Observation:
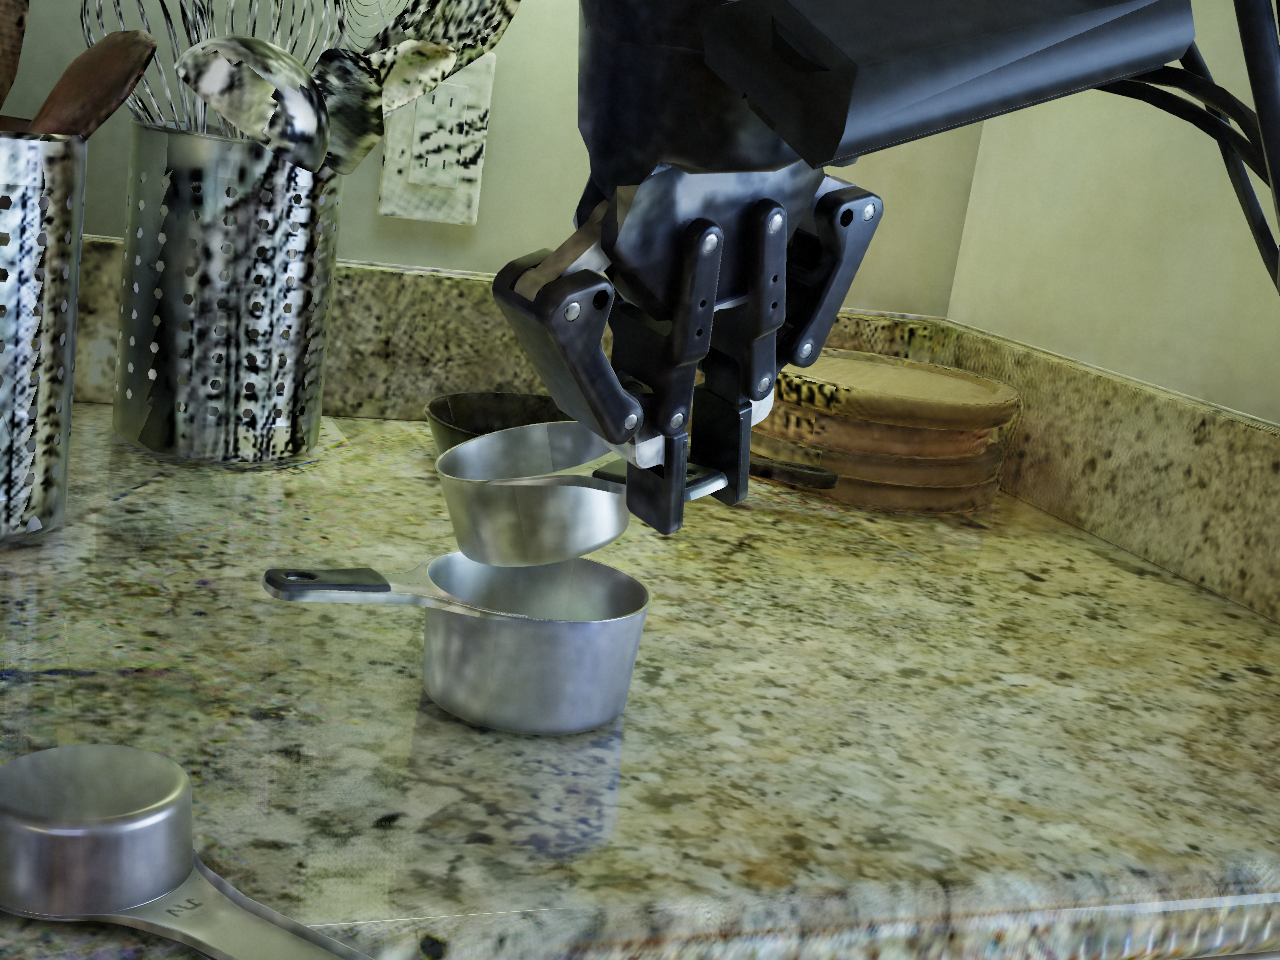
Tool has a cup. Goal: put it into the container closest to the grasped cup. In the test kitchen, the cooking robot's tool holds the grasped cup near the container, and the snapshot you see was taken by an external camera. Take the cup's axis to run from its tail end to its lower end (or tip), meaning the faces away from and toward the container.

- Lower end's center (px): [545, 537]
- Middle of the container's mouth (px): [539, 581]
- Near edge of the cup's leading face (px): [542, 566]
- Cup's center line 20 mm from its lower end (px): [536, 486]
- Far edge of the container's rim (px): [543, 550]
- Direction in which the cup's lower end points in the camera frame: [0.14, 0.95, 0.30]
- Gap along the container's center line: 0.018 m
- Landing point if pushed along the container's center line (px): [538, 582]
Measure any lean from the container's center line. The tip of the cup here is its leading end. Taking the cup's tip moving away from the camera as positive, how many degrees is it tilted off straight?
4°
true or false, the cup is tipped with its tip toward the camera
false
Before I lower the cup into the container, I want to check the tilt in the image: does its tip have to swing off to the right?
No
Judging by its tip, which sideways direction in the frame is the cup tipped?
Right
